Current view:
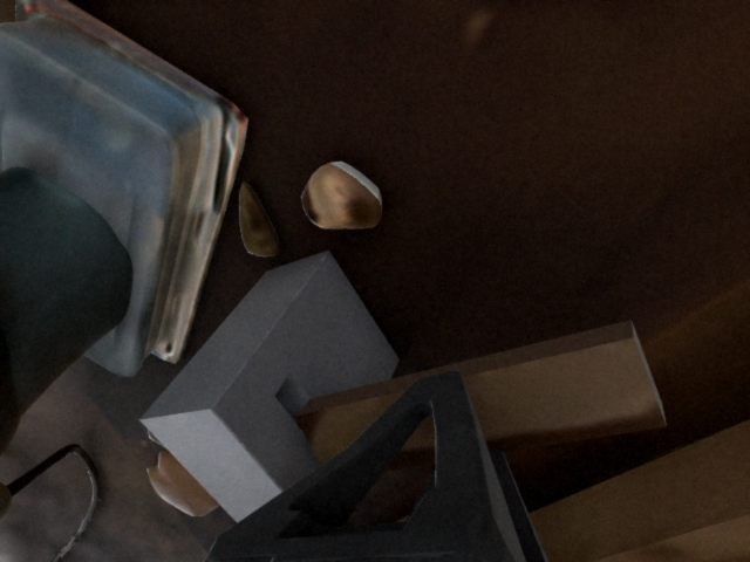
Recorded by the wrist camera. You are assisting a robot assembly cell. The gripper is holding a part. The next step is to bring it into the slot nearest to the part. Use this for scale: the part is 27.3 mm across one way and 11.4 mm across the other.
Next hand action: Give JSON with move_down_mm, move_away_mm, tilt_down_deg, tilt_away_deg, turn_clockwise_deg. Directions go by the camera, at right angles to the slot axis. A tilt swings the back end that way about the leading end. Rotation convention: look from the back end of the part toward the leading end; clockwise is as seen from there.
{"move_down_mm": -10.9, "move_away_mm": -0.4, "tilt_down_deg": 5, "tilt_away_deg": -5, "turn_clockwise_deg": -14}
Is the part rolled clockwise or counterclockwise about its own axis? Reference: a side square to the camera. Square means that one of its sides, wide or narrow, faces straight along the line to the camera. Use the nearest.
counterclockwise
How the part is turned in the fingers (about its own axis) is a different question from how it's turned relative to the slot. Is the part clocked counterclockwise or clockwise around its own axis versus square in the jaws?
clockwise
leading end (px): [318, 439]
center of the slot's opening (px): [303, 410]
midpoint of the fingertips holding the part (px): [458, 408]
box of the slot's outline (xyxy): [274, 371, 329, 448]
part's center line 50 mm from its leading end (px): [442, 414]
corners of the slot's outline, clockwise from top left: [290, 371], [329, 423], [316, 448], [274, 395]
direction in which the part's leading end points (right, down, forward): [-0.84, 0.29, 0.45]
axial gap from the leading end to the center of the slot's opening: 0.6 cm
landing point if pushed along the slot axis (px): [306, 440]
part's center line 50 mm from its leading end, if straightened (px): [438, 428]
